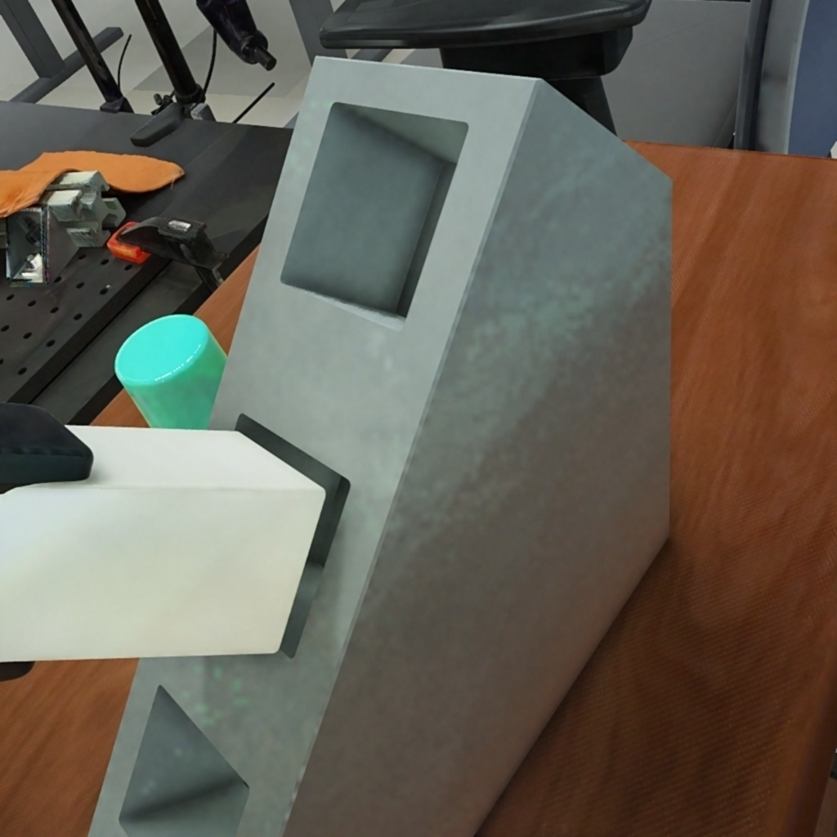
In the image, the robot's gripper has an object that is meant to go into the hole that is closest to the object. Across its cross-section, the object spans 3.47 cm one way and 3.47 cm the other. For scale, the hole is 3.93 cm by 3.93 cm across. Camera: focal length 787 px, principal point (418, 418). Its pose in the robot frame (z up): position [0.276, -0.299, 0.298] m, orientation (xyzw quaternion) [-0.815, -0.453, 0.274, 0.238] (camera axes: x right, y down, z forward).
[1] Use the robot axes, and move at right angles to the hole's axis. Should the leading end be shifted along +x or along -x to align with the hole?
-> -x
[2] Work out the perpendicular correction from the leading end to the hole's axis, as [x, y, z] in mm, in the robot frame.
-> [-2.2, -0.6, 0.0]
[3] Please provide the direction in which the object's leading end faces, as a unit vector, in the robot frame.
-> [-0.09, 0.65, -0.75]
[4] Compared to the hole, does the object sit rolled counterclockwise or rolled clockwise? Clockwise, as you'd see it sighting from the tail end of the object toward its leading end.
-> Counterclockwise
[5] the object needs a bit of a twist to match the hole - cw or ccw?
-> cw
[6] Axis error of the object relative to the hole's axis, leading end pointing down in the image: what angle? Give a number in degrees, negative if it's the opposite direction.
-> 2
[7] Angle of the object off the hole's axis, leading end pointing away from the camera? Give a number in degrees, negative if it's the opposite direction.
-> -4
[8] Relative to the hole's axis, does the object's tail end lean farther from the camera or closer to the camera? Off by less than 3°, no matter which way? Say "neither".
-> Farther
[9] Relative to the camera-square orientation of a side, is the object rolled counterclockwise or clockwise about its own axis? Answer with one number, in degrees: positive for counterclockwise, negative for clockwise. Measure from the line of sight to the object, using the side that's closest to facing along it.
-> -24
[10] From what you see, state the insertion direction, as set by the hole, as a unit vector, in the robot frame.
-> [-0.17, 0.63, -0.76]
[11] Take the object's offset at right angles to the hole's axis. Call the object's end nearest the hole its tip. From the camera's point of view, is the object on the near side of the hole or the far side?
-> The near side.
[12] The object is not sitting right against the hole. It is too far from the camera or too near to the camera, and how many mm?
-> Too near to the camera, by 1.8 mm.
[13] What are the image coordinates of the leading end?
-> (257, 536)
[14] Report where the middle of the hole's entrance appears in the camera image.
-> (265, 529)
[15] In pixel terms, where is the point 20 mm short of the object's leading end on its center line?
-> (168, 535)
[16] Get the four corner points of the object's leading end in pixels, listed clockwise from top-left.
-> (238, 430), (329, 490), (278, 655), (197, 574)
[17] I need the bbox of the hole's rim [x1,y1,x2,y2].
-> [192, 411, 352, 661]
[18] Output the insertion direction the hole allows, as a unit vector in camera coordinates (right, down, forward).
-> [0.65, 0.08, 0.76]
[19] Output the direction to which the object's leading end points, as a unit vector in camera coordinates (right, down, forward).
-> [0.70, 0.11, 0.71]
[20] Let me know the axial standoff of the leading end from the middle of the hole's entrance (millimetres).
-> 3.5
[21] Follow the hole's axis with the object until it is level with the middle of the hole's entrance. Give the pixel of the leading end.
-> (270, 535)
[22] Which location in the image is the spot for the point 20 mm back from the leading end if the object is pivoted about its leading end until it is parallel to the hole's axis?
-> (172, 539)
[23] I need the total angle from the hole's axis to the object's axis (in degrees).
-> 4
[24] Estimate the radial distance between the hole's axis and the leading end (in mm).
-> 2.3
